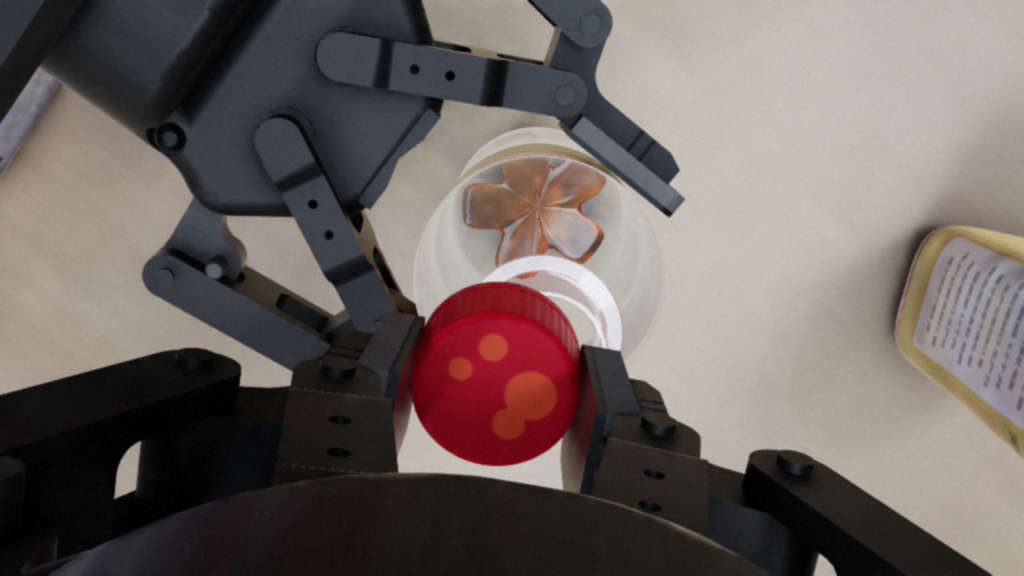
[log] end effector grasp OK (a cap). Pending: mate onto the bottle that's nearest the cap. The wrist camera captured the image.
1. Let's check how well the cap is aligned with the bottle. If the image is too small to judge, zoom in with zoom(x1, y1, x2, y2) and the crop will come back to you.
zoom(390, 140, 730, 480)
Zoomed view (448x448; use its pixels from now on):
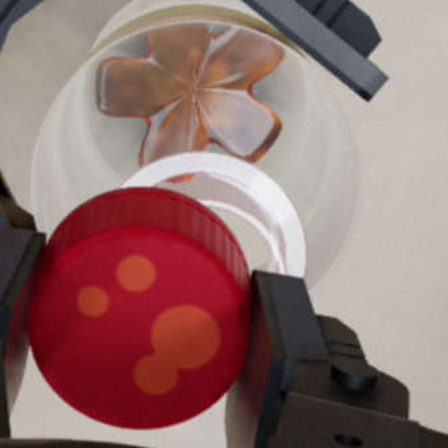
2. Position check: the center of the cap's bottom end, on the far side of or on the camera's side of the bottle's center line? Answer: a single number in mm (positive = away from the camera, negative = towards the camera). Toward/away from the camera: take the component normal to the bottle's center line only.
-0.1
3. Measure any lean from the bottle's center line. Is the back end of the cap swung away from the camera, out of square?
Yes
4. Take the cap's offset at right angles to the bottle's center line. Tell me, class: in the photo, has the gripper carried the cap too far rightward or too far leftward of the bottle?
It has carried it too far leftward.
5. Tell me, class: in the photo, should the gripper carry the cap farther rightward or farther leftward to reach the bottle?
It should carry it farther rightward.
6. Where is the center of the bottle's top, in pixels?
(200, 283)
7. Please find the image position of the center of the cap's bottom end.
(144, 286)
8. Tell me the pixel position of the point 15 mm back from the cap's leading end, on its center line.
(136, 331)
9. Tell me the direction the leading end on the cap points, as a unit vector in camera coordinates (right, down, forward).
[0.05, -0.32, 0.95]
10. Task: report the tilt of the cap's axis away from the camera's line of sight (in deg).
23°
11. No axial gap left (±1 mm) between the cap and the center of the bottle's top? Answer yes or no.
No
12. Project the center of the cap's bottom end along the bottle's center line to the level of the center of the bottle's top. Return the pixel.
(145, 276)
